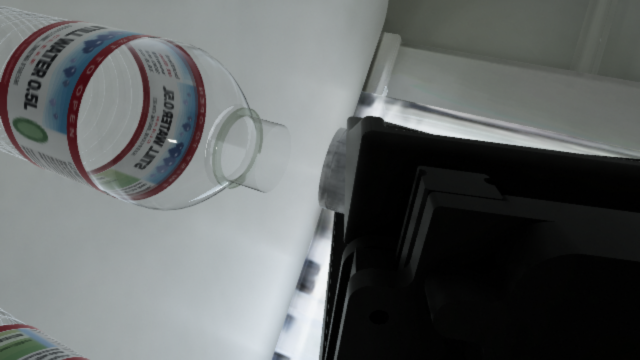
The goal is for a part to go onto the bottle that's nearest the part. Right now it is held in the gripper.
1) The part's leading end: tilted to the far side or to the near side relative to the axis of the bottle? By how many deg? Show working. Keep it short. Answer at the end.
If it were straight, the part would be seen about 72° from end-on
It's seen about 77° from end-on
Its back end leans 77 - 72 = 5° to the far side, so its leading end points to the near side
Answer: 5° to the near side

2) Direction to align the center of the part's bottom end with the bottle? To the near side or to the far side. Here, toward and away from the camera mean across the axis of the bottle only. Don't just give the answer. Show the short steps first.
Leading end at (332, 167), bottle at (241, 149)
Gap along the axis ≈ 32.9 mm
Pushed straight on, it lands at (251, 144)
Its miss has a component of 8.2 px to the far side
Scale that way ≈ 1.41 px/mm
Offset = 8.2 / 1.41 = 5.8 mm
Answer: Near side

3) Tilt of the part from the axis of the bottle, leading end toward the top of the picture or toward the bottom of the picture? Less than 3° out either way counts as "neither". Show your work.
Leading end at (332, 167)
10 mm back along its center line: (360, 175)
If it were straight, that would be at (359, 175)
The difference has a component of 1.0 px toward the top of the picture
At about 2.96 px/mm, that's 1.0 / 2.96 = 0.3 mm
Its back end leans asin(0.3 / 10) = 2° that way, so its leading end points toward the bottom of the picture
Answer: neither
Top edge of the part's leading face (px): (343, 128)
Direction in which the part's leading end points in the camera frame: [-0.94, -0.25, 0.24]
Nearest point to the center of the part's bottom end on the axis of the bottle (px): (325, 174)
